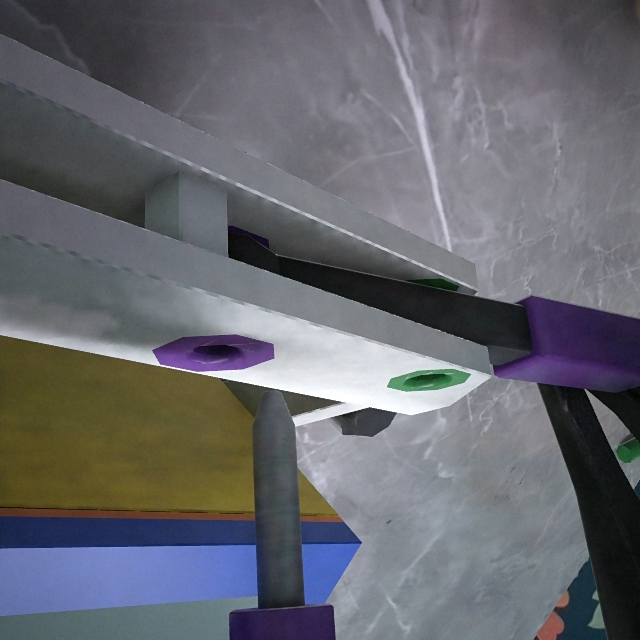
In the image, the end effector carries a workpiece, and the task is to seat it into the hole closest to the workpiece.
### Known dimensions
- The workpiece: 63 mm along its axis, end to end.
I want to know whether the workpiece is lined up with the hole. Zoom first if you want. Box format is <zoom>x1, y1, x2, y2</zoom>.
<zoom>130, 310, 460, 640</zoom>
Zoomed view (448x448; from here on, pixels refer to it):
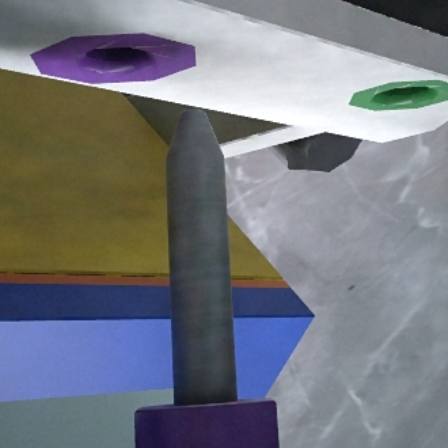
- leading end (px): x=192, y=110
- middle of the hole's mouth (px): x=115, y=60
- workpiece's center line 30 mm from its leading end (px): x=206, y=423
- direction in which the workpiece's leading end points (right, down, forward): [-0.06, -0.94, 0.33]
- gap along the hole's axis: 6.5 mm
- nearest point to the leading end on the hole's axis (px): x=117, y=119
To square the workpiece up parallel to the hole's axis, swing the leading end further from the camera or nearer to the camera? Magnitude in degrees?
further, 1°
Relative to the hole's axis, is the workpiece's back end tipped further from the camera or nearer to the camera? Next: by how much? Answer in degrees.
further, 1°
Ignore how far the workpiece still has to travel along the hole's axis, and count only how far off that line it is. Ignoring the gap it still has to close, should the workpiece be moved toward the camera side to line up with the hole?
No
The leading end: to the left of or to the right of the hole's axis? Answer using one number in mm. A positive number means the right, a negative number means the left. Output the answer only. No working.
7.8
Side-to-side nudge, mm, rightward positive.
-7.8 mm
